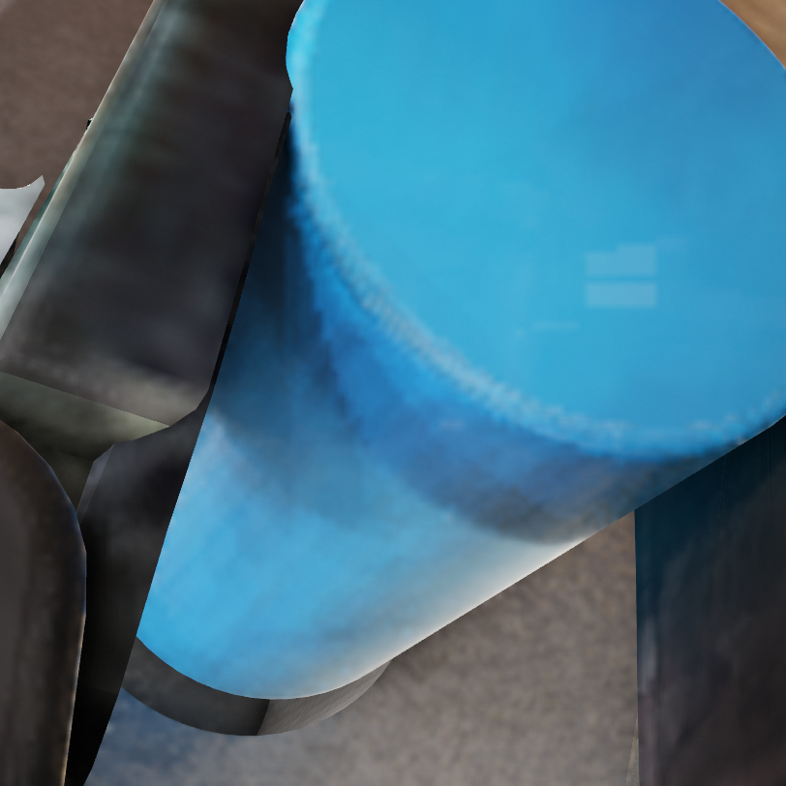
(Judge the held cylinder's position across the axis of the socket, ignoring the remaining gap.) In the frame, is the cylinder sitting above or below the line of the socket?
Above
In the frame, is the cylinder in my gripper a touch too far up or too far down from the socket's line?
up
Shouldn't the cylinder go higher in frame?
No
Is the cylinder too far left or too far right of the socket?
right
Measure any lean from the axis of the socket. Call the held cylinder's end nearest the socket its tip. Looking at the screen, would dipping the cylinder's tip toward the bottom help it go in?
Yes
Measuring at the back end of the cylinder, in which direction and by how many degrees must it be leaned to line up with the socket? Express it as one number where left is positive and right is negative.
-6°
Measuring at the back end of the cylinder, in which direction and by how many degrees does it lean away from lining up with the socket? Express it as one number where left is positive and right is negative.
+6°
